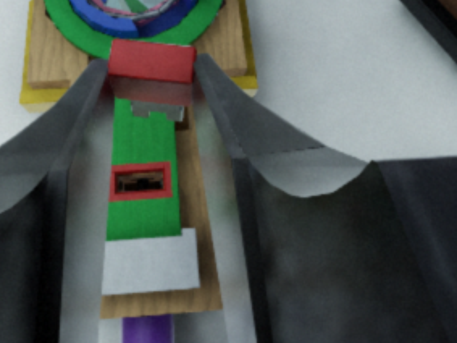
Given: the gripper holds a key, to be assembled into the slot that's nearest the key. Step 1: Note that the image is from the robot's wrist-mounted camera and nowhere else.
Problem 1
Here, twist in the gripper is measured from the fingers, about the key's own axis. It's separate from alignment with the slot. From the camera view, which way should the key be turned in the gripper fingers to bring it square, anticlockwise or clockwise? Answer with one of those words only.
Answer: anticlockwise
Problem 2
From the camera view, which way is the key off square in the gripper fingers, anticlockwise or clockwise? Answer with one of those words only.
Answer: clockwise
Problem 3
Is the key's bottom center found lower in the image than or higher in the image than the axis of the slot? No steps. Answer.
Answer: higher
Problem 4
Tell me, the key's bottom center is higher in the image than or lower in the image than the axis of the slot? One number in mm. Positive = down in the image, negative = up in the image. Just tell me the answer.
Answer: -16.8
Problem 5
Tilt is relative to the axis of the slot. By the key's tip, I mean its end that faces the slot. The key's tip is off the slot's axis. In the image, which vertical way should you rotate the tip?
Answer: Up
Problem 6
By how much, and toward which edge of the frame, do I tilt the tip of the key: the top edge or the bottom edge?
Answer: 2.5° toward the top edge
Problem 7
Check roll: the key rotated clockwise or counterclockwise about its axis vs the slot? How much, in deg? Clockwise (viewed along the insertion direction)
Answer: 10.3° clockwise
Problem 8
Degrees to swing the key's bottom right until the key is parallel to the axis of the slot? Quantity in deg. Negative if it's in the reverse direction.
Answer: -0.6
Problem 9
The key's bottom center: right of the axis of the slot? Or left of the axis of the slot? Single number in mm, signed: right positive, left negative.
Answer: 7.5
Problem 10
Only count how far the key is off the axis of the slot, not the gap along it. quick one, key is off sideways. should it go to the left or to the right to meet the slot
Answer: to the left
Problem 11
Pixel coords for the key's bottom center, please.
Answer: (159, 114)
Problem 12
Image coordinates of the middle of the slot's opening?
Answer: (140, 181)
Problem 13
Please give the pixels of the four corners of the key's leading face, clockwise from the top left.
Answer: (138, 106), (181, 111), (180, 122), (136, 117)
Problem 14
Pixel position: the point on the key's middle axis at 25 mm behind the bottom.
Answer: (156, 92)
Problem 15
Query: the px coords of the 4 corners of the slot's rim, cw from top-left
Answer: (116, 173), (163, 169), (164, 189), (116, 192)
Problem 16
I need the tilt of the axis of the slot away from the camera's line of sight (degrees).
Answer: 6.4
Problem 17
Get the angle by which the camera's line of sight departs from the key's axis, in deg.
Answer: 14.3
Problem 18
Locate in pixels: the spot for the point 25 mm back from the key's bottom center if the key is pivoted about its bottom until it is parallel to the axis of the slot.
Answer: (156, 95)
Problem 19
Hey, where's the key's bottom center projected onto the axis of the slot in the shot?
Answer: (134, 170)
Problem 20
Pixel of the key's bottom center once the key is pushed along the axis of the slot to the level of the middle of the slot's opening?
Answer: (161, 132)
